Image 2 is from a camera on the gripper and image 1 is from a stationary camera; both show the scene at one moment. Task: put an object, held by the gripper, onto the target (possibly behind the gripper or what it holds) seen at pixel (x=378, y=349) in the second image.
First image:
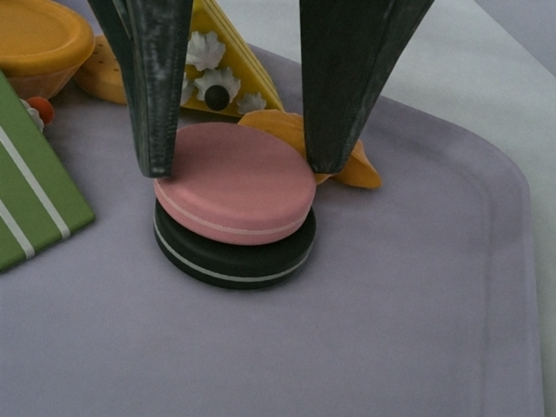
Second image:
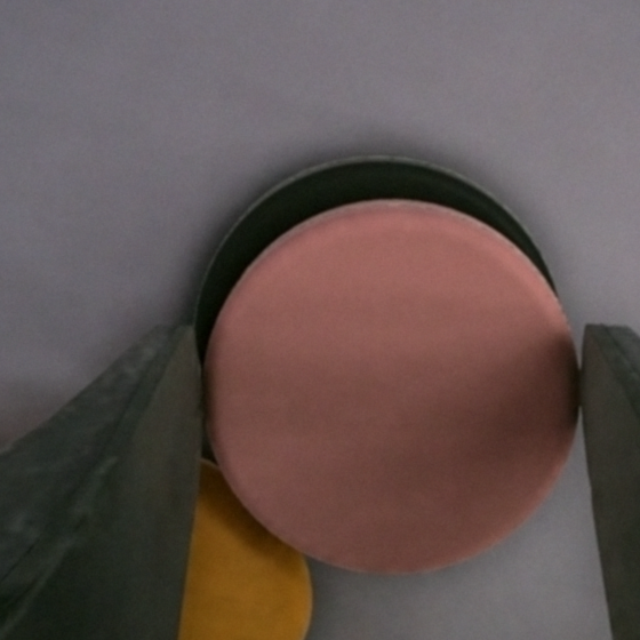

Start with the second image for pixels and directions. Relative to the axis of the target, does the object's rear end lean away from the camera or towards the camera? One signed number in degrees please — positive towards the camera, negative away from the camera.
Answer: 0
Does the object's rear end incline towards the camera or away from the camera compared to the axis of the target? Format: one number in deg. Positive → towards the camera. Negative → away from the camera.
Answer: 0
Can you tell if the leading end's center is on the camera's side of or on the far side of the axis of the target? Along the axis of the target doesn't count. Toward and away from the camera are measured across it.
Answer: far side
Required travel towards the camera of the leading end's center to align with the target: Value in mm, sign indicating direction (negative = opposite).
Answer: 2.6
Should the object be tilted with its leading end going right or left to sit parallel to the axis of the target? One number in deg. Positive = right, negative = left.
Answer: -1
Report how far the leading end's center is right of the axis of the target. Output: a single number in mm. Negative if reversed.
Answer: 1.8
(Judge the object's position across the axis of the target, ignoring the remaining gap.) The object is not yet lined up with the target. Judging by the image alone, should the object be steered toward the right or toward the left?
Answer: Toward the left
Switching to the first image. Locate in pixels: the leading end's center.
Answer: (232, 193)
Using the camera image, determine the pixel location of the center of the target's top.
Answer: (239, 204)
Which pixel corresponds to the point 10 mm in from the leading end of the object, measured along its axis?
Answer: (239, 165)
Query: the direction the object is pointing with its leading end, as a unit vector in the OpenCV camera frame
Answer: [-0.25, 0.76, 0.60]
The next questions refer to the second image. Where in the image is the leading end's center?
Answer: (393, 373)
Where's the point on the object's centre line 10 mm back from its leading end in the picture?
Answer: (391, 398)
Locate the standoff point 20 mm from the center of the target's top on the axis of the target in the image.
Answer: (377, 396)
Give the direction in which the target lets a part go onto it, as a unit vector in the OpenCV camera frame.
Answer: [-0.02, -0.18, 0.98]
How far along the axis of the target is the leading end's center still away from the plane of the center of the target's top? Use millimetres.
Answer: 1.9 mm
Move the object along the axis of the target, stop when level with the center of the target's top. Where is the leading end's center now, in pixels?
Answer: (392, 369)
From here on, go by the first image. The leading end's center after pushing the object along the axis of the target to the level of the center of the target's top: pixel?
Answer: (231, 198)
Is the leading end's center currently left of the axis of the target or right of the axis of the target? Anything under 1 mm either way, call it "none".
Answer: left
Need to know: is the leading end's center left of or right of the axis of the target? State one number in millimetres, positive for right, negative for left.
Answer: -2.7
